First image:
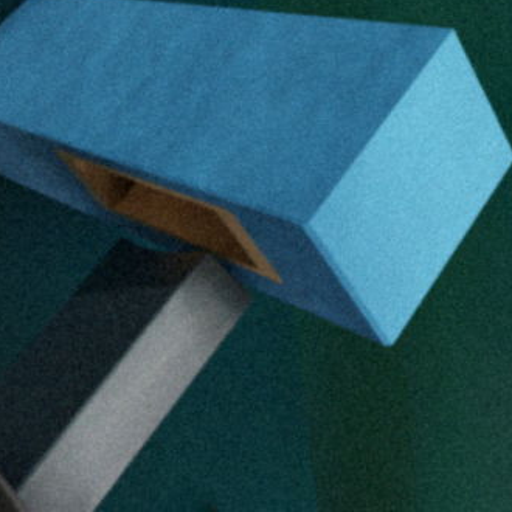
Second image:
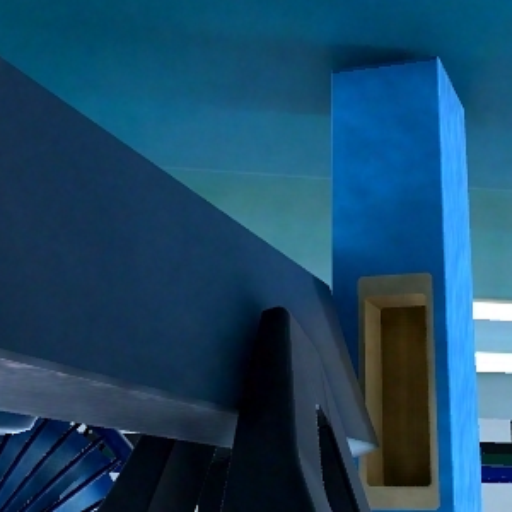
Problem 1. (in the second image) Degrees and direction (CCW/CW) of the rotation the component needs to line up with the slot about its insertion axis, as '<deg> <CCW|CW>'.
18 CW
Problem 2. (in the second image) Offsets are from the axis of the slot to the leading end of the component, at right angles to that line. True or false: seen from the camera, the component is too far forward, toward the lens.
False
